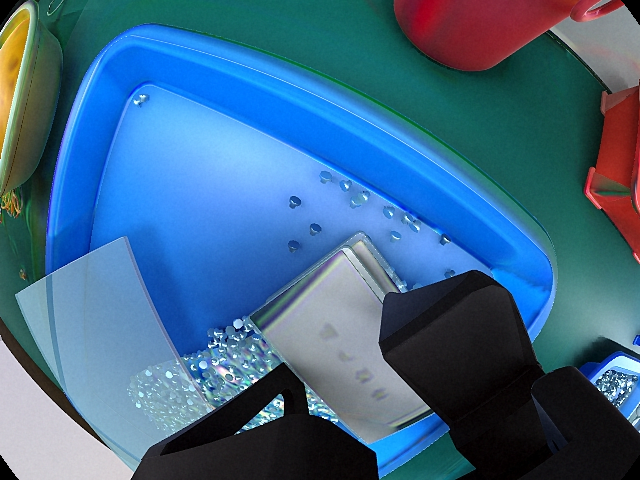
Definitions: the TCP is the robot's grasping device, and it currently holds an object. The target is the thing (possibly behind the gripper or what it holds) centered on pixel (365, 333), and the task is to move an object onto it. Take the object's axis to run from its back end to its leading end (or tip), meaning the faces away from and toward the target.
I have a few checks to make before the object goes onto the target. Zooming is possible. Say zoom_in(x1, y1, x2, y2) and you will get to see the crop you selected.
zoom_in(150, 90, 540, 480)
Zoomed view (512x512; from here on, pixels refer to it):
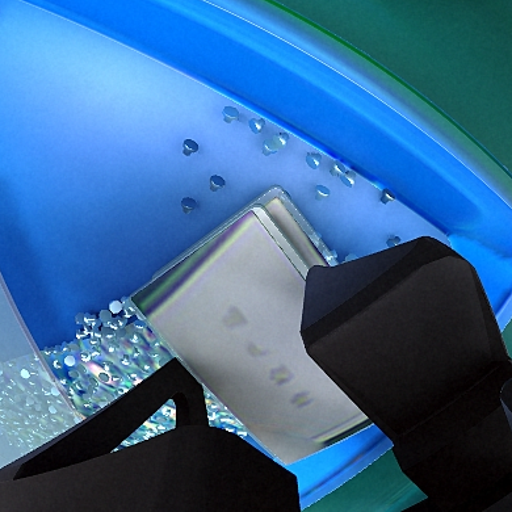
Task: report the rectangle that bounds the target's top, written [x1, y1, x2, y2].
[147, 181, 397, 412]
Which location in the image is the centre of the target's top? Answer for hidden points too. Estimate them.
(282, 320)
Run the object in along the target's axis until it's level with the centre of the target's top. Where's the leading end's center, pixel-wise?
(273, 327)
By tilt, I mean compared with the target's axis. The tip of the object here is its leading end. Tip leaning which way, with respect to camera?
Away from the camera.
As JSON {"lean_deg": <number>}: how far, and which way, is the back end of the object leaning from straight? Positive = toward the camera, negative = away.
{"lean_deg": 7.0}
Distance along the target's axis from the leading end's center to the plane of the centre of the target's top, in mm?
22.3 mm
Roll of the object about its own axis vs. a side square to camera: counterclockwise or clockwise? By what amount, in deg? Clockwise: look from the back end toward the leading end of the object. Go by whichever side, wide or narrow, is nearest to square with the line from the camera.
36.0 degrees counterclockwise
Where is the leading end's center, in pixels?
(276, 361)
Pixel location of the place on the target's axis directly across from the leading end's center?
(286, 353)
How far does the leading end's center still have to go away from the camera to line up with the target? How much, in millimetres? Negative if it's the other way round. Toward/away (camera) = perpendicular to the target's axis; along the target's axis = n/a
-3.0
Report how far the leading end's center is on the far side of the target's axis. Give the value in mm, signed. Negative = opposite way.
3.0
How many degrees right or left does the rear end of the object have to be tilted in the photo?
3.3° right.
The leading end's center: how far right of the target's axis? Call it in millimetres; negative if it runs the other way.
-4.0
